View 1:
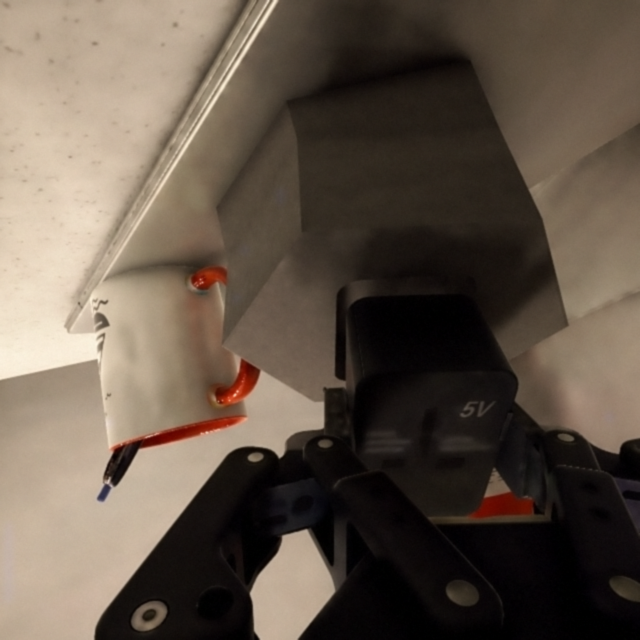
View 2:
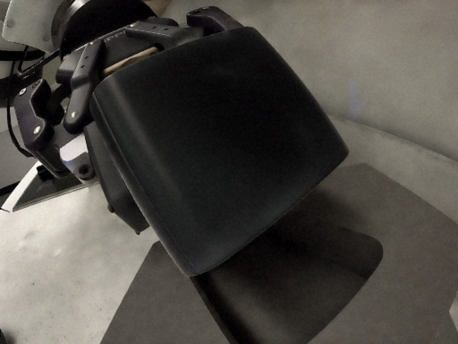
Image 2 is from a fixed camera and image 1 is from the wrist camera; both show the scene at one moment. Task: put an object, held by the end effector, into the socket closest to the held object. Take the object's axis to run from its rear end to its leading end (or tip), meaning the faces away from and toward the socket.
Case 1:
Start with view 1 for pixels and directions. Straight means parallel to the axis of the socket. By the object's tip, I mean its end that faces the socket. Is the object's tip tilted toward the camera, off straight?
No.

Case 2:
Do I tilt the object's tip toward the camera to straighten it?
Yes.

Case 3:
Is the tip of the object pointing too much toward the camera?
No

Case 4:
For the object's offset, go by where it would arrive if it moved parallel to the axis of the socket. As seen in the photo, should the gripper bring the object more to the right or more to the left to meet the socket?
It should bring it more to the left.

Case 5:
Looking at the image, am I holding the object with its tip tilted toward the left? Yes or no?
Yes

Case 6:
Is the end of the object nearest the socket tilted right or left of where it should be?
left
